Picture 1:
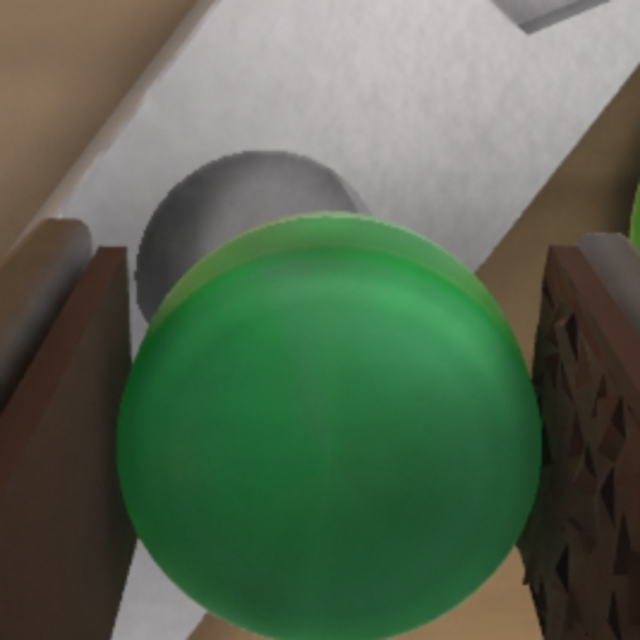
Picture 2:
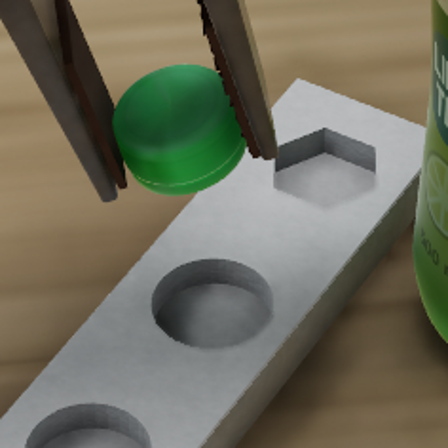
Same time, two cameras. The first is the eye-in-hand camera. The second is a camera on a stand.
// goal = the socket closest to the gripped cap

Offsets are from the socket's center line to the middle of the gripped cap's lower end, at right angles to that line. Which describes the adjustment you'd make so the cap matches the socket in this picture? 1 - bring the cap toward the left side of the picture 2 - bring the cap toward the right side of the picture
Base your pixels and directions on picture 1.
2
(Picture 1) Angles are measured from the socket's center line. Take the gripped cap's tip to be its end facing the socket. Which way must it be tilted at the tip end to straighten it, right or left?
left
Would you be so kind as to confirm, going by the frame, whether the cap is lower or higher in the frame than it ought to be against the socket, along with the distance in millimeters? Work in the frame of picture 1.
Higher, 2.6 mm
